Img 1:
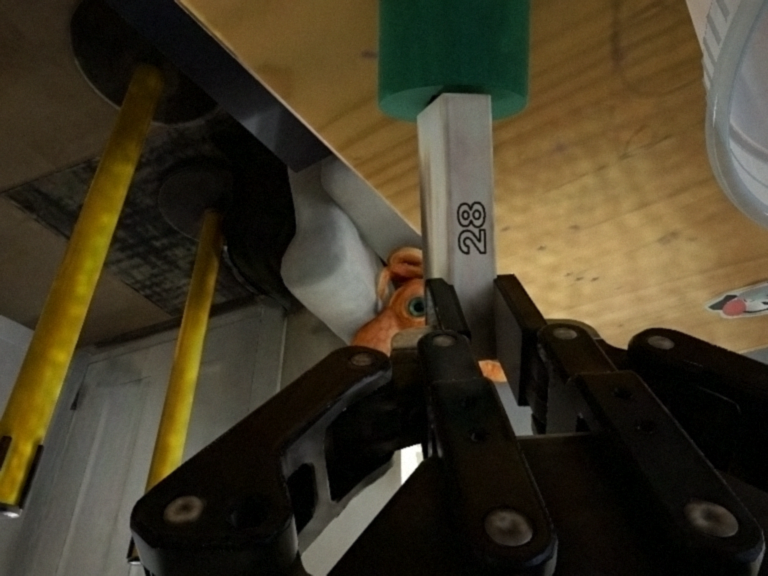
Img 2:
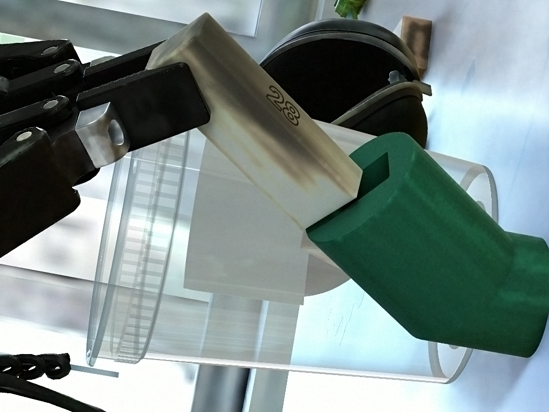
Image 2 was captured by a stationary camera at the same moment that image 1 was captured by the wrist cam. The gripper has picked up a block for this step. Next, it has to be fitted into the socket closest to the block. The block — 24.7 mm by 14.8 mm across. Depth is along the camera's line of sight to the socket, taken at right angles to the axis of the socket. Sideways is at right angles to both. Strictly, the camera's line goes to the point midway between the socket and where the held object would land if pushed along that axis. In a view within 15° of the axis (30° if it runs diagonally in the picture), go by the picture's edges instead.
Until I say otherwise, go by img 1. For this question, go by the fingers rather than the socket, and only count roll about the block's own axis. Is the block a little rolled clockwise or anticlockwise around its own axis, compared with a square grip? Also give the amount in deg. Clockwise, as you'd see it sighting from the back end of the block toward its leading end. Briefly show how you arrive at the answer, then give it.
Across its leading end, its midline runs from [428, 104] to [474, 105]
Square in the fingers, that would run from [426, 105] to [476, 104]
So it's rolled about 12° clockwise
Final answer: Clockwise, 12 deg
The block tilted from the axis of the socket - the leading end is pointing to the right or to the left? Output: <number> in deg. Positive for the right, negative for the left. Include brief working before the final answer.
Leading end at [451, 104]
50 mm back along its center line: [457, 272]
If it were straight, that would be at [448, 272]
The difference has a component of 9.2 px to the right
At about 3.34 px/mm, that's 9.2 / 3.34 = 2.8 mm
Its back end leans asin(2.8 / 50) = 3° that way, so its leading end points to the left
Final answer: -3
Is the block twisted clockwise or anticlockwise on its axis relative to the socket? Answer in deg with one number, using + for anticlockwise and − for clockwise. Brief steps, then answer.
Across its leading end, its midline runs from [428, 104] to [474, 105]
Matched to the socket, that would run from [427, 105] to [476, 104]
So it's rolled about 11° clockwise
Final answer: -11
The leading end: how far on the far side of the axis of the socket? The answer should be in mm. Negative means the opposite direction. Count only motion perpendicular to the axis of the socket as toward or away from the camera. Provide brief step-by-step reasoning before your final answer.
Img 1: leading end at [451, 104], socket at [451, 107]
Img 2: leading end at [332, 201], socket at [358, 186]
Let g be the gap along the axis, d the offset away from img 1's camera, and s the offset to the right in img 1
s ≈ 0.0 mm
In img 1 it looks -0.7 mm out along the axis: 0.97 g + 0.26 d = -0.7
In img 2 it looks 9.4 mm across the axis (down is positive): -0.98 d - 0.2 s = 9.4
Solving: g = 1.8 mm, d = -9.6 mm
Final answer: -9.6
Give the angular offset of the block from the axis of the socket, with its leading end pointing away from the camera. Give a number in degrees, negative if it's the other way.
0
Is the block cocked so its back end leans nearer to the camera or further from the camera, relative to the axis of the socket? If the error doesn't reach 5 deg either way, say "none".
none
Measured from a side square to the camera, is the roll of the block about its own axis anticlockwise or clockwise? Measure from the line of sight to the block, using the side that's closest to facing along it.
Clockwise
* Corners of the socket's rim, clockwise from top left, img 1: [432, 94], [485, 96], [468, 118], [422, 117]
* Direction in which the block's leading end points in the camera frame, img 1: [-0.04, -1.00, -0.04]
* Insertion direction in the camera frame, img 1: [0.01, -1.00, -0.04]
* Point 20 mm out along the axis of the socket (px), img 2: [317, 146]
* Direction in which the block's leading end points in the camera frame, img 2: [0.67, 0.66, 0.36]
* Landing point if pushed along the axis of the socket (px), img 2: [336, 205]
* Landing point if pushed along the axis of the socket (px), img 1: [451, 98]
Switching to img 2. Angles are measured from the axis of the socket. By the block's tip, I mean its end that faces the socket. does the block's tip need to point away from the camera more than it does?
yes
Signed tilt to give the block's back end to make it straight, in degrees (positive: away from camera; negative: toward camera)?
-3°
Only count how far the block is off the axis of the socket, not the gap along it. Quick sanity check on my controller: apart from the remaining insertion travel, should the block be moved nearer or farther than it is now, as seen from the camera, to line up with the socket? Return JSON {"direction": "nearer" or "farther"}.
{"direction": "nearer"}
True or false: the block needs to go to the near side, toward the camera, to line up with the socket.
True
